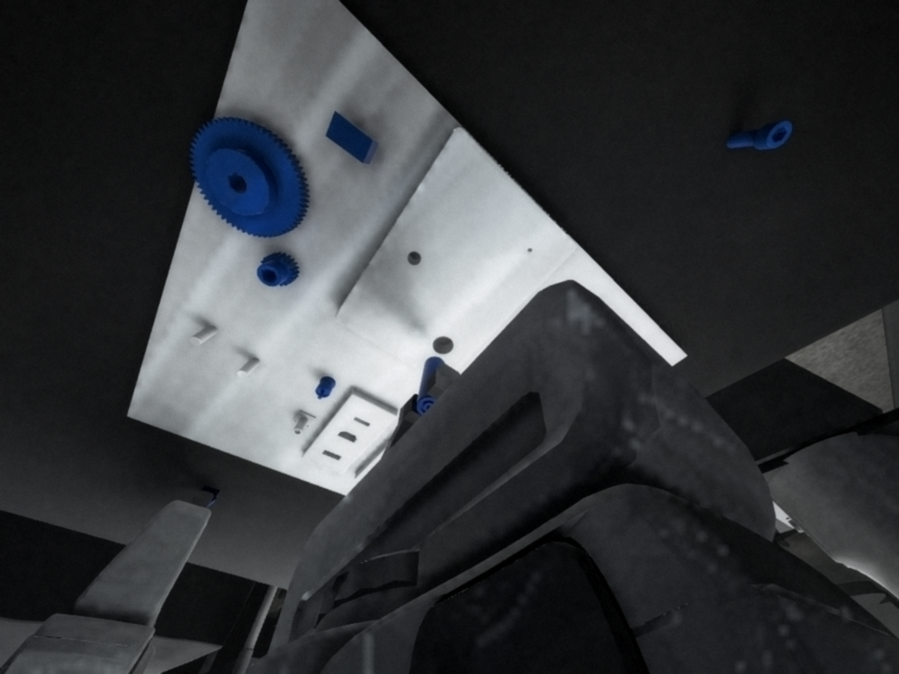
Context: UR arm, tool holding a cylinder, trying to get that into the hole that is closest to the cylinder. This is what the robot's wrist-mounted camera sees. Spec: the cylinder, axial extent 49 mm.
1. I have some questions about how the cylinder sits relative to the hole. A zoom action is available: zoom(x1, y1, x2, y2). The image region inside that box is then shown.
zoom(370, 310, 490, 430)
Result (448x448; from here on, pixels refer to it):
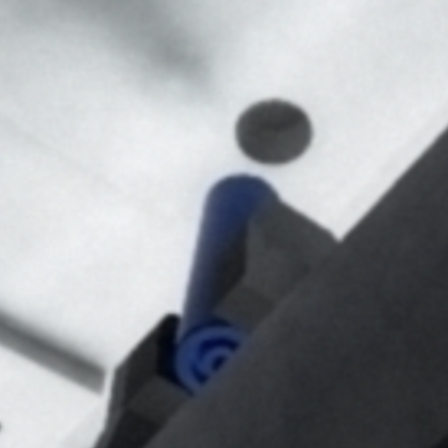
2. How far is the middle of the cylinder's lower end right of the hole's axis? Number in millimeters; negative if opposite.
-6
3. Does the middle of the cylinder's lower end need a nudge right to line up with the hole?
Yes
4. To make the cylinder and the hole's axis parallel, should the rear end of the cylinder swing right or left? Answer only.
Right
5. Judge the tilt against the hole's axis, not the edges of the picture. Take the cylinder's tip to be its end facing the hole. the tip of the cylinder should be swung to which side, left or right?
left
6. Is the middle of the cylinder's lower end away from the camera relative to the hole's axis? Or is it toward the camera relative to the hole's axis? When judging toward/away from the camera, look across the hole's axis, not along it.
Away
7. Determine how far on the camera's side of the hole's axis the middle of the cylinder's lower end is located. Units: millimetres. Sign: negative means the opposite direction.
-6
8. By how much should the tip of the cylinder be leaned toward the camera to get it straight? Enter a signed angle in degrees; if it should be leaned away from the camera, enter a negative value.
5.7°
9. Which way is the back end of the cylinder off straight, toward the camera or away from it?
Toward the camera, by 5.7°.
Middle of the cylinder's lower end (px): (243, 207)
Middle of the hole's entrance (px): (273, 133)
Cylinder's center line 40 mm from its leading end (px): (227, 328)
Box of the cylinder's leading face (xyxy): [203, 173, 282, 240]
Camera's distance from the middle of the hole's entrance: 22.1 cm
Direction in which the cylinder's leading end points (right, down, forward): [0.02, -0.42, 0.91]
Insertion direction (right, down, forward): [-0.03, -0.51, 0.86]
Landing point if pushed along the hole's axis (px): (244, 155)
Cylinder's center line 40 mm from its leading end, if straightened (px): (238, 347)
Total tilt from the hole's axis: 6.4 degrees
